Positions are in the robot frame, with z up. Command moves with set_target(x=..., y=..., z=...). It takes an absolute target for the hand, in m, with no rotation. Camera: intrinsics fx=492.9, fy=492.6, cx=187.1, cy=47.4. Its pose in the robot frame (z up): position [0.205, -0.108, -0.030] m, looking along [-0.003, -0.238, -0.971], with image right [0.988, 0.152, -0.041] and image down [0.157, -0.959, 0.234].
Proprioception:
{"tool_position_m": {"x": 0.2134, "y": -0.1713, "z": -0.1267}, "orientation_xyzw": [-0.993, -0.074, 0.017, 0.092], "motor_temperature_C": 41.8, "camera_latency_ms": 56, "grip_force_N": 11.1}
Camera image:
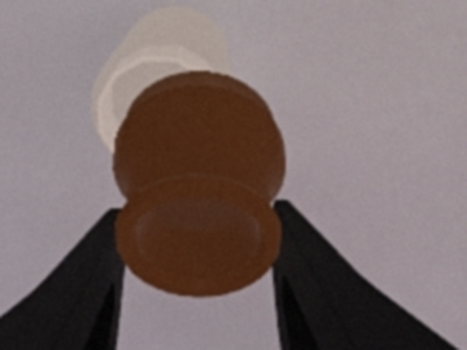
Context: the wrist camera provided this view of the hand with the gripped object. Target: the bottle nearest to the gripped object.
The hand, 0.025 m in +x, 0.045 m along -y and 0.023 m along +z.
set_target(x=0.2384, y=-0.2163, z=-0.1037)

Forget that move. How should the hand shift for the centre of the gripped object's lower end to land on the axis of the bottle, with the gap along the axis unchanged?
set_target(x=0.2027, y=-0.1711, z=-0.1267)
